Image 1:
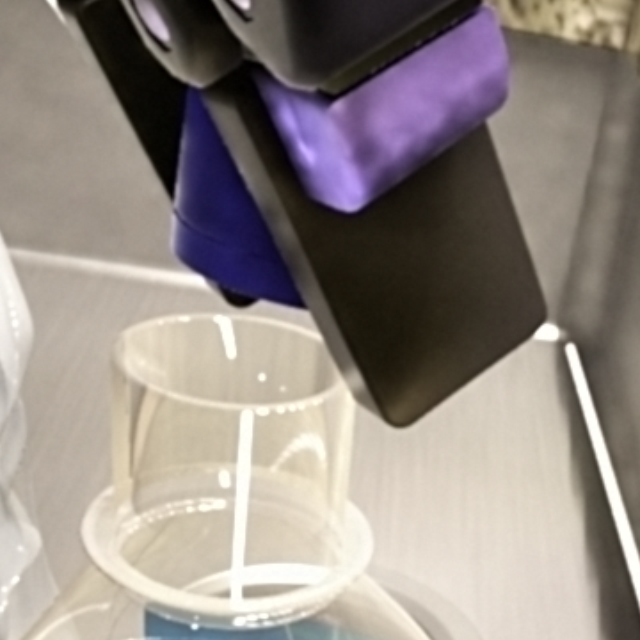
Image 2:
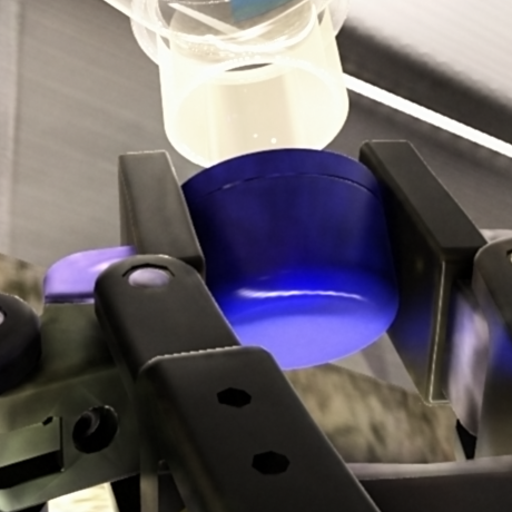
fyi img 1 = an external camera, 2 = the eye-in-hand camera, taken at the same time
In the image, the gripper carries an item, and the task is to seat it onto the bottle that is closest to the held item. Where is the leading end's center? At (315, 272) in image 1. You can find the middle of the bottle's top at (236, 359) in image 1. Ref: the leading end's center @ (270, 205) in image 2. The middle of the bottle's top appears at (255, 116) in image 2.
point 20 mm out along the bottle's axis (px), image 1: (242, 165)
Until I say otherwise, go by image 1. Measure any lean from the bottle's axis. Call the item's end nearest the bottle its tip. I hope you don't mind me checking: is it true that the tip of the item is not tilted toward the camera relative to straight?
No
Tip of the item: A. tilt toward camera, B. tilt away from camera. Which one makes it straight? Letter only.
B
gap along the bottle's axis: 8 mm
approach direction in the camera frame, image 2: [-0.01, -0.79, 0.62]
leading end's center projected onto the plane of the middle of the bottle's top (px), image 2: (263, 161)
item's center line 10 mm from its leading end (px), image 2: (280, 268)
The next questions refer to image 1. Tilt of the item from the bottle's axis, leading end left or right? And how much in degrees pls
4° left
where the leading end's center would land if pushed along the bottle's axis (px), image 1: (311, 342)
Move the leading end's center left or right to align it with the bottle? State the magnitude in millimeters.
8 mm left
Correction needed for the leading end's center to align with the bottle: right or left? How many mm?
8 mm left
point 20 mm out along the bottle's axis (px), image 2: (273, 235)
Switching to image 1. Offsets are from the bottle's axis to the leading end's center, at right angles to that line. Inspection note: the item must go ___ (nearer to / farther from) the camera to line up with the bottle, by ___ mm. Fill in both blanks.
Nearer to, 7 mm
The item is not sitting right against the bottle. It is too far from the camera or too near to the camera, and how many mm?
Too far from the camera, by 7 mm.
